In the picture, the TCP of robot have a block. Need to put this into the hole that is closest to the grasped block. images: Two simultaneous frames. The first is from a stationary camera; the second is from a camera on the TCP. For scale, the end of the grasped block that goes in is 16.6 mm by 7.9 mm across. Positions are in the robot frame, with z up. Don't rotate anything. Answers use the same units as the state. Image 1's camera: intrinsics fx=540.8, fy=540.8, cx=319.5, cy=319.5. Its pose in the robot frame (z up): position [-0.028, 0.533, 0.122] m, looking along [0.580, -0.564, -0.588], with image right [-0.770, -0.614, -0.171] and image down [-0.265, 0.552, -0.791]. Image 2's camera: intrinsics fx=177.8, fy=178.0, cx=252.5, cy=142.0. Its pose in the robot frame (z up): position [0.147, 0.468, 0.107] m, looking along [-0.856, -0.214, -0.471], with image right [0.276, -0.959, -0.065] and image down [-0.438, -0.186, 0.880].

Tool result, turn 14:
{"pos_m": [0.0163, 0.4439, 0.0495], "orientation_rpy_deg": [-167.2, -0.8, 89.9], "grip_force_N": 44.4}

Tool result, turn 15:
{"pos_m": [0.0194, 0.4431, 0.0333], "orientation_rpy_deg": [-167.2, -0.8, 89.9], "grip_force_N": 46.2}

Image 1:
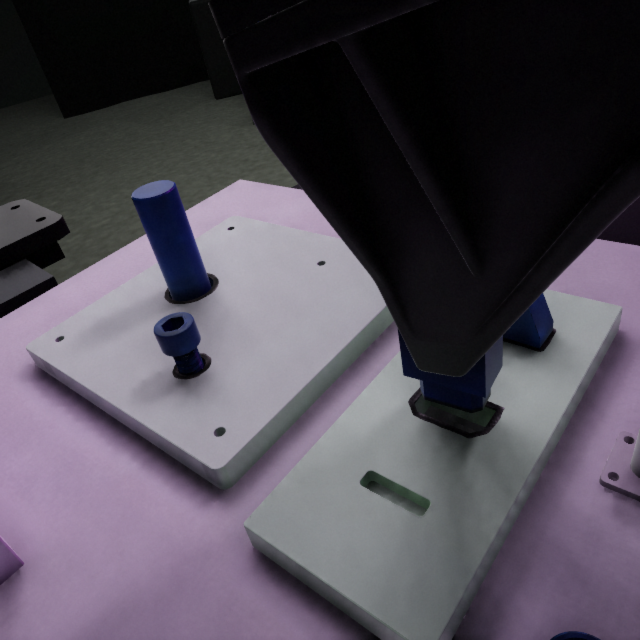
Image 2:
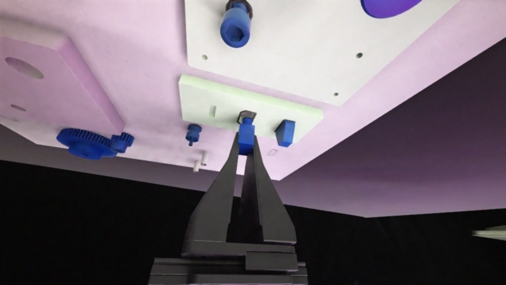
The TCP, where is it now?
[0.0194, 0.4431, 0.0333]
